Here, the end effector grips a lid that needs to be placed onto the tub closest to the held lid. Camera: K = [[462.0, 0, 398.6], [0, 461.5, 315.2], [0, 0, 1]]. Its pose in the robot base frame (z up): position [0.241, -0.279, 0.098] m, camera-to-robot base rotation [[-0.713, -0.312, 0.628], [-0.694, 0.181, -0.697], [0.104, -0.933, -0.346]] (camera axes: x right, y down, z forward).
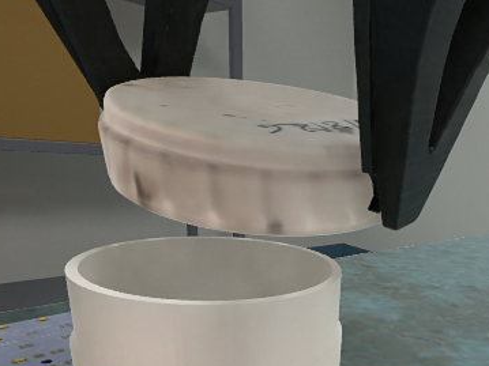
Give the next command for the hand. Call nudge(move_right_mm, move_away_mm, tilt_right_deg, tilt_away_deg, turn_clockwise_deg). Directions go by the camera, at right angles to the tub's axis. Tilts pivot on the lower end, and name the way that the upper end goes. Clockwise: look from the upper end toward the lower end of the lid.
nudge(-11.5, -9.2, 1, 13, 0)

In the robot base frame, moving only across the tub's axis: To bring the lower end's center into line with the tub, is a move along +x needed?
No

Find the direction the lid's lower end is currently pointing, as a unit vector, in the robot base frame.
[0.19, -0.12, -0.97]

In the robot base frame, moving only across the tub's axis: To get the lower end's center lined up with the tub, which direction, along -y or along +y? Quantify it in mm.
+y, 14.5 mm

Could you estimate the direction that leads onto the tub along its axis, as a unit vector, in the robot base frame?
[0.00, 0.00, -1.00]

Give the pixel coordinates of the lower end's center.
(270, 179)

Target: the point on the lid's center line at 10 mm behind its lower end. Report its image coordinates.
(270, 133)

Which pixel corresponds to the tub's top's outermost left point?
(69, 259)

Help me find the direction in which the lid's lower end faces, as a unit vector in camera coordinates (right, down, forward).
[-0.16, 0.83, 0.54]

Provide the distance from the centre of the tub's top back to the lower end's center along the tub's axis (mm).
17.2 mm

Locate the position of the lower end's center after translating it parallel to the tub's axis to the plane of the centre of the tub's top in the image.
(270, 253)

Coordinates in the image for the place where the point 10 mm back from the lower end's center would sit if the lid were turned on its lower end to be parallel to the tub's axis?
(270, 132)
